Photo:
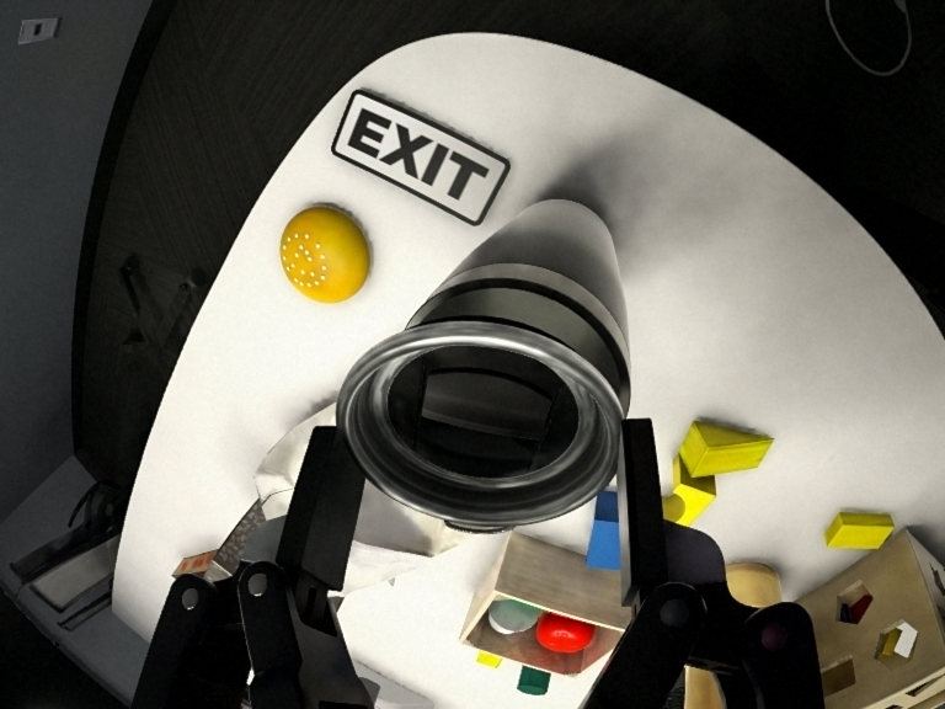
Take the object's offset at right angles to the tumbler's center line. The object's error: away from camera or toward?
Toward the camera.
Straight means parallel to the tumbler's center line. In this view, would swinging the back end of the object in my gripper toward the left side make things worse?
No
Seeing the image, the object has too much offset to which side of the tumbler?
The left
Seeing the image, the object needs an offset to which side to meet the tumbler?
The right
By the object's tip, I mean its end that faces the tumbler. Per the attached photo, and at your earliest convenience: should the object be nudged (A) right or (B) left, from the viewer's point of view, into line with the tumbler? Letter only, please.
A
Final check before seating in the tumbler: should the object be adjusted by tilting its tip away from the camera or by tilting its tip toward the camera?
It should be adjusted by tilting its tip 5.6° away from the camera.
